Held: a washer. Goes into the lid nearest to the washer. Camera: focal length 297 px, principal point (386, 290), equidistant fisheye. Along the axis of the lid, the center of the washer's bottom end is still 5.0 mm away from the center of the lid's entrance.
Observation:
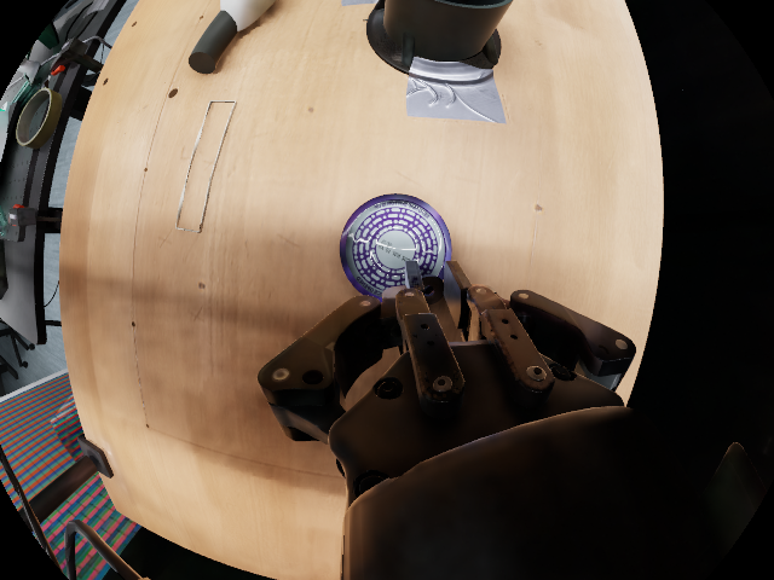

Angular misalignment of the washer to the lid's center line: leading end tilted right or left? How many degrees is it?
Unclear from this view: somewhere between 46° left and 33° right. A closer look or another angle would help.
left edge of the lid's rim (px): (345, 249)
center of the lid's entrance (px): (396, 249)
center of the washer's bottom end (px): (428, 289)
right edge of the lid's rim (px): (446, 249)
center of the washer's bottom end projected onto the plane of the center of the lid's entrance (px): (426, 288)

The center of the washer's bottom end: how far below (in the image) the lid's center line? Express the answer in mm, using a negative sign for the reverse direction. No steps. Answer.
23.0

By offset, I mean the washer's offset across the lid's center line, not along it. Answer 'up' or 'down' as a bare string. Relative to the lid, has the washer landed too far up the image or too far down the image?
down
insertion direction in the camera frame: [-0.02, -0.12, 0.99]
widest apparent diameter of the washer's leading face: 34 px
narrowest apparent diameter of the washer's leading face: 28 px

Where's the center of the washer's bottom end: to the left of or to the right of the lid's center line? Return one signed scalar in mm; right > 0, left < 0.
18.3

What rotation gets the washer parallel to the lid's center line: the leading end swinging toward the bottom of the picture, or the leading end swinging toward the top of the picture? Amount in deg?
Unclear from this view: probably between 38° up and 41° down. I'd look again from closer, or from another side.
